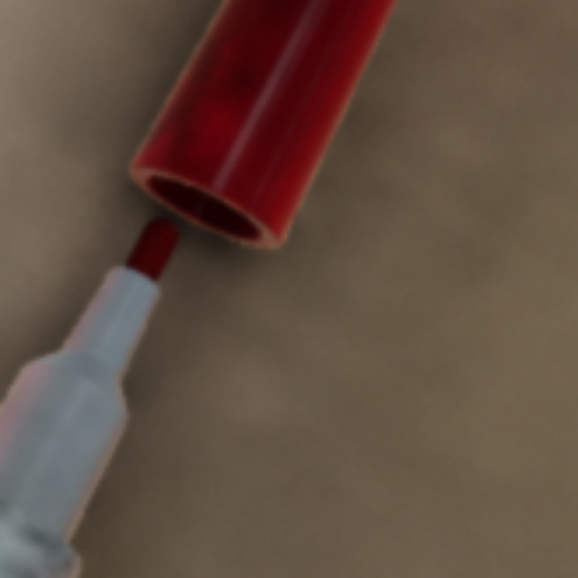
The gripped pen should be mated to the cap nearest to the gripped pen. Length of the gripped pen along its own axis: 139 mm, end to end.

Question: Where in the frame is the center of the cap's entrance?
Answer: [203, 208]
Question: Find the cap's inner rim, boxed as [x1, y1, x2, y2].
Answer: [147, 176, 260, 239]
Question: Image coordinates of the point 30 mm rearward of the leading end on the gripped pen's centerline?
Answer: [26, 486]
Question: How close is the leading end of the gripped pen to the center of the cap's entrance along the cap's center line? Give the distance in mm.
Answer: 3.6 mm
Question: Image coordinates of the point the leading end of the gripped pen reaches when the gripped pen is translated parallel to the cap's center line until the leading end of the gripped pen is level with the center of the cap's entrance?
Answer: [185, 189]
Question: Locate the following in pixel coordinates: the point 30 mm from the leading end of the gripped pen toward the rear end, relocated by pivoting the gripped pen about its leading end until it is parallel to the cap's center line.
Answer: [23, 497]
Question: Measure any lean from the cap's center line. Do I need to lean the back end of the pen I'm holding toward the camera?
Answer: No.
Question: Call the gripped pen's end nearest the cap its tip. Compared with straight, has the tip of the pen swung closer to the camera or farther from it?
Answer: farther
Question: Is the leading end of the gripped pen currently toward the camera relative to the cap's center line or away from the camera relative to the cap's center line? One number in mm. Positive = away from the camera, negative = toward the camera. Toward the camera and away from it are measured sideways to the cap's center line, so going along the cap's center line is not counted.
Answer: -3.6
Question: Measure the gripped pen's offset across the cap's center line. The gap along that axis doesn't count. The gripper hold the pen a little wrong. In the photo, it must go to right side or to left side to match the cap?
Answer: Right side
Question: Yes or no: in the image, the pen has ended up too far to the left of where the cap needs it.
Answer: Yes
